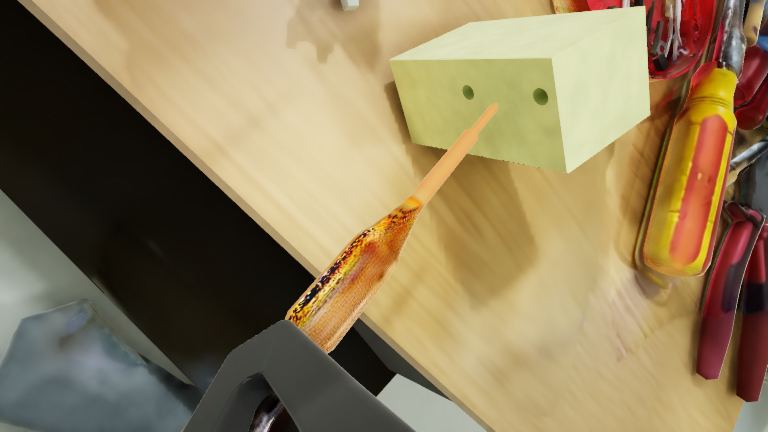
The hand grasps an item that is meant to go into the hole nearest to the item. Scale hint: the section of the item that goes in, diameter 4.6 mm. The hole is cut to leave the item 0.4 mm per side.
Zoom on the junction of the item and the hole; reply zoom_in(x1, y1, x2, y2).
zoom_in(380, 10, 590, 220)
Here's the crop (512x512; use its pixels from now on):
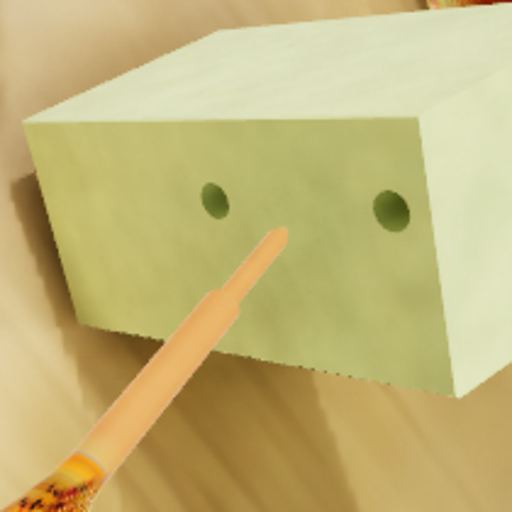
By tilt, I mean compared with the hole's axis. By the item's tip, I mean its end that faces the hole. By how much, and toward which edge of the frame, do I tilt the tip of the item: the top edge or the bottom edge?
15° toward the bottom edge
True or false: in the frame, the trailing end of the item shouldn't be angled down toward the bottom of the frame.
True
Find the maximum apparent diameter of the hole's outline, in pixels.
45 px
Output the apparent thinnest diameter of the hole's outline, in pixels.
34 px
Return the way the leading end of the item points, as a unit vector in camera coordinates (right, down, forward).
[0.58, -0.68, 0.45]
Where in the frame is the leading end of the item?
(284, 229)
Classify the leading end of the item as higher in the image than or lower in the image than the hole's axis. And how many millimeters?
Higher, 4.6 mm
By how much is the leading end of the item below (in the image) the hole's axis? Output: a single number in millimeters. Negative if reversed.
-4.6
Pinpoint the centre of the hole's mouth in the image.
(391, 211)
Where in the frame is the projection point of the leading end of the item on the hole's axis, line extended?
(328, 249)
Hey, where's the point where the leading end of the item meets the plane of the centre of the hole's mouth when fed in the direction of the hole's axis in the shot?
(347, 193)
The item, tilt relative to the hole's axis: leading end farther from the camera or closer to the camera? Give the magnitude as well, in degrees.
Farther, 4°
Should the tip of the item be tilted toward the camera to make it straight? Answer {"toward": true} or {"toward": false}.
{"toward": true}
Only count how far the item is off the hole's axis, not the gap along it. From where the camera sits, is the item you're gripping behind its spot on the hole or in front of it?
Behind
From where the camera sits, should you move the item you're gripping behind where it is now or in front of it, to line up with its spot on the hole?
In front
